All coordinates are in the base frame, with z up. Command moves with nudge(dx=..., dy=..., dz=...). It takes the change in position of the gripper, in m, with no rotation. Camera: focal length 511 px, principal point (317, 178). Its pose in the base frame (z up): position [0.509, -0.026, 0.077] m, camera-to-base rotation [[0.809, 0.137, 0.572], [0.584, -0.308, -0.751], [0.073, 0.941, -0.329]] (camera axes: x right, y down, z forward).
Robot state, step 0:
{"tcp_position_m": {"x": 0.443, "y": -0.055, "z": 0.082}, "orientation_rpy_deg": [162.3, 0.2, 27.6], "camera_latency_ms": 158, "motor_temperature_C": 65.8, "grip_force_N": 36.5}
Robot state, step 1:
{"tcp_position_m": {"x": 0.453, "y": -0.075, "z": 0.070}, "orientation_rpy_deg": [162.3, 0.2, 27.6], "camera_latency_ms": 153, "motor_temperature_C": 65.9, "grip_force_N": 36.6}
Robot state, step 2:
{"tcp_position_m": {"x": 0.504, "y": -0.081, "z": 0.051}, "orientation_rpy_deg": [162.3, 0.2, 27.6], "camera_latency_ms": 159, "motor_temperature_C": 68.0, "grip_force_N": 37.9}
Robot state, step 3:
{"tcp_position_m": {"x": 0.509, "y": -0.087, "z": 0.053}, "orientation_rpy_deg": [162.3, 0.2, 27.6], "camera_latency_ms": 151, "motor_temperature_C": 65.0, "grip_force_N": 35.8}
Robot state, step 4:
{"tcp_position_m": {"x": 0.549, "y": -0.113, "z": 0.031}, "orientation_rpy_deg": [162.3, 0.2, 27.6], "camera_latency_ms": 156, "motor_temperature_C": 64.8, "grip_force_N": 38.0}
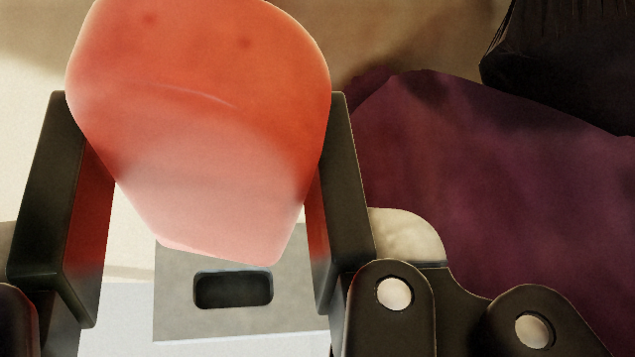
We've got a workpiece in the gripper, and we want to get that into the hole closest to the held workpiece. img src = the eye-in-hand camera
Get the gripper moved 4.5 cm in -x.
nudge(dx=-0.045, dy=0.000, dz=0.000)
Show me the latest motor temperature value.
64.8 C
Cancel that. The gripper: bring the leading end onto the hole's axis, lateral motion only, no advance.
nudge(dx=0.004, dy=0.002, dz=0.003)
